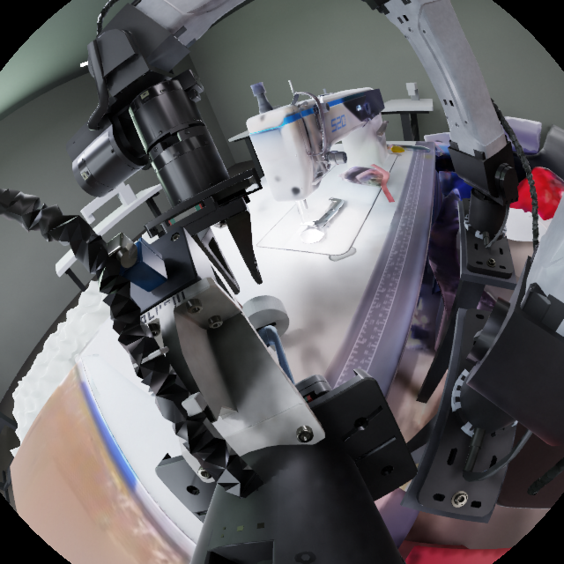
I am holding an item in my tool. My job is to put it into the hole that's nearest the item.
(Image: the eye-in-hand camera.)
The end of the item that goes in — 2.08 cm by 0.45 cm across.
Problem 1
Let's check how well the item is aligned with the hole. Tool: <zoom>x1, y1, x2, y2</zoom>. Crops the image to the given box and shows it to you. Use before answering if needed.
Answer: <zoom>220, 280, 320, 380</zoom>
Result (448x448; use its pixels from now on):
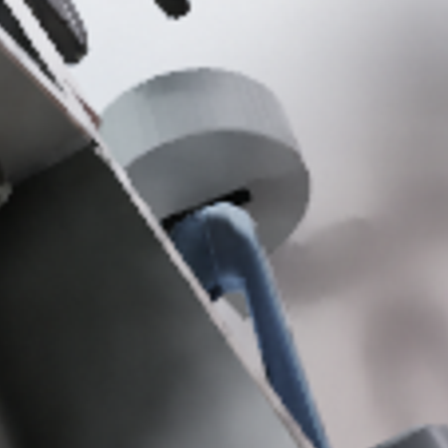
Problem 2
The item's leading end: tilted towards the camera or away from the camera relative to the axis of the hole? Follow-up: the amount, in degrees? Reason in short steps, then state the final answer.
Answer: If it were straight, the item would be seen about 49° from end-on
It's seen about 49° from end-on
Its tail end leans 49 - 49 = 0°
Final answer: 0 degrees
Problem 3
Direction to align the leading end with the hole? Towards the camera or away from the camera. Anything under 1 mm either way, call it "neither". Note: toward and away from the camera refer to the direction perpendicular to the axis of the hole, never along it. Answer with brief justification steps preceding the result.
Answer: Leading end at (203, 215), hole at (204, 211)
Gap along the axis ≈ 3.9 mm
Pushed straight in, it lands at (199, 202)
Its miss has a component of 9.3 px towards the camera
Scale that way ≈ 2.99 px/mm
Offset = 9.3 / 2.99 = 3.1 mm
Final answer: Away
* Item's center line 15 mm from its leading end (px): (216, 267)
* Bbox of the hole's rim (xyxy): [155, 186, 253, 234]
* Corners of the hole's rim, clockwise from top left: (155, 221), (246, 186), (253, 200), (163, 234)
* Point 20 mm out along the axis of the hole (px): (223, 279)
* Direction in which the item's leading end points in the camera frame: [-0.24, -0.59, 0.77]
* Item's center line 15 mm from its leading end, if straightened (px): (217, 267)
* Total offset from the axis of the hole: 3.2 mm
